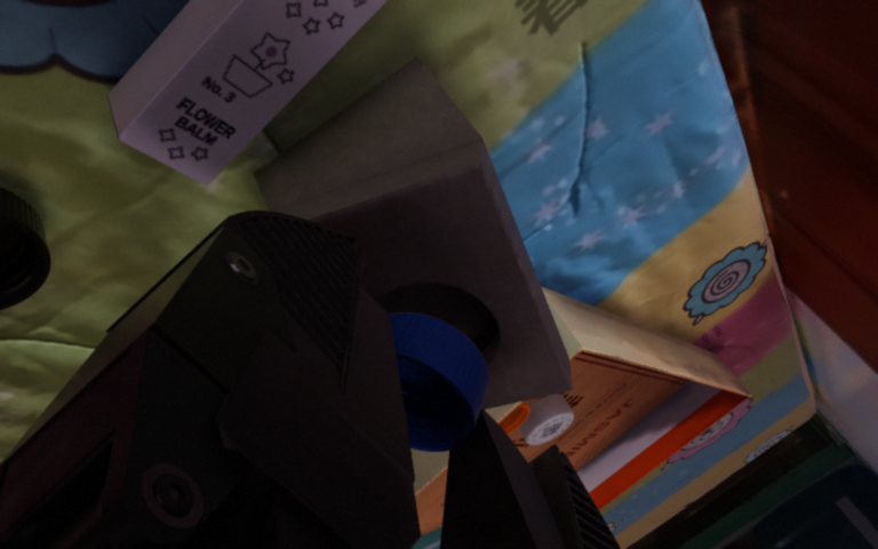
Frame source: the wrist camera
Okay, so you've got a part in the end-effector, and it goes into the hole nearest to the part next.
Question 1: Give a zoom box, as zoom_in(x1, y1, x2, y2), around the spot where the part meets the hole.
zoom_in(310, 200, 580, 470)
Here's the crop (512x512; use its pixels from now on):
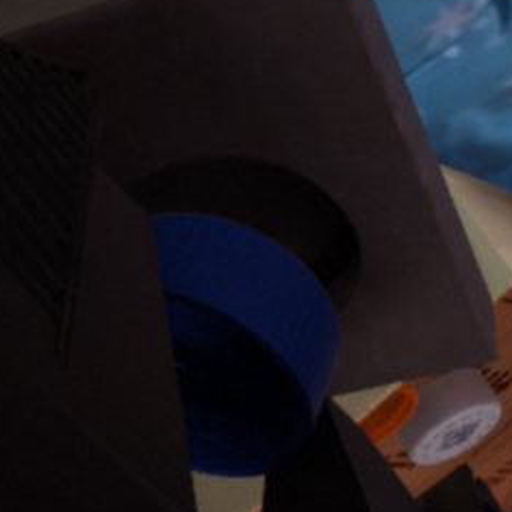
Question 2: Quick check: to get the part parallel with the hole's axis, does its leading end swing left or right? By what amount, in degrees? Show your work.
Leading end at (223, 301)
10 mm back along its center line: (193, 361)
If it were straight, that would be at (214, 360)
The difference has a component of 21.3 px left
At about 8.53 px/mm, that's 21.3 / 8.53 = 2.5 mm
Its tail end leans asin(2.5 / 10) = 14° that way, so its leading end points right
=> Left, 14°
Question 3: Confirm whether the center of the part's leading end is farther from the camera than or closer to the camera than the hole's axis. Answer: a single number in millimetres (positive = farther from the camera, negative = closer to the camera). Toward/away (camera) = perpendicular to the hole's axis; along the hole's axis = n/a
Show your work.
Leading end at (223, 301), hole at (231, 259)
Gap along the axis ≈ 10.3 mm
Pushed straight in, it lands at (231, 247)
Its miss has a component of 12.0 px closer to the camera
Scale that way ≈ 5.8 px/mm
Offset = 12.0 / 5.8 = 2.1 mm
=> -2.1
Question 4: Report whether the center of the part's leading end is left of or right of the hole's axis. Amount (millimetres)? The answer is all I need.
Left, 0.3 mm
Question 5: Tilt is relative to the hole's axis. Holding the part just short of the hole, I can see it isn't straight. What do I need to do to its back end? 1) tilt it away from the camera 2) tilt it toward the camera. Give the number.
2
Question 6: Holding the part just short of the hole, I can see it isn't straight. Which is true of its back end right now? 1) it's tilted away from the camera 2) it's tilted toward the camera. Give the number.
1
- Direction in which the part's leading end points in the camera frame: [0.34, -0.61, 0.71]
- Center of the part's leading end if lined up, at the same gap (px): (223, 314)
